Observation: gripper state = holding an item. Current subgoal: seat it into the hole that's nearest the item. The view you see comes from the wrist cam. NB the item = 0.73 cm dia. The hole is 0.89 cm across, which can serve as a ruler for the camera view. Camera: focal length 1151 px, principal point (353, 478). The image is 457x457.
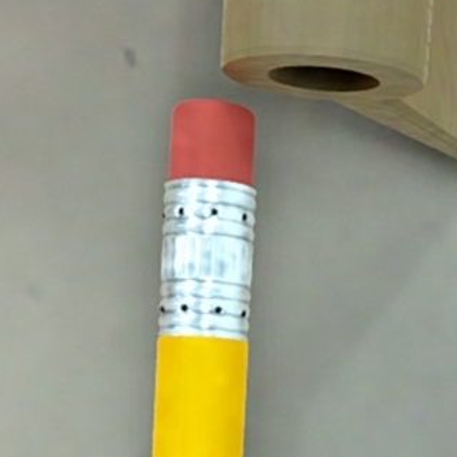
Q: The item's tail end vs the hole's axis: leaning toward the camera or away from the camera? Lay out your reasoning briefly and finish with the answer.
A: If it were straight, the item would be seen about 80° from end-on
It's seen about 75° from end-on
Its tail end leans 80 - 75 = 5° toward the camera, so its leading end points away from the camera
=> Toward
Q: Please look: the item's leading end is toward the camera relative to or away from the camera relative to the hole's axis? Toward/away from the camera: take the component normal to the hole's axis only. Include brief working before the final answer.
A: Leading end at (214, 109), hole at (323, 79)
Gap along the axis ≈ 2.5 mm
Pushed straight in, it lands at (216, 77)
Its miss has a component of 7.6 px away from the camera
Scale that way ≈ 2.69 px/mm
Offset = 7.6 / 2.69 = 2.8 mm
=> Away
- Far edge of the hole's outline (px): (320, 90)
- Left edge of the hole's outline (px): (266, 74)
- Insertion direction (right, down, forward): [0.07, -0.99, -0.13]
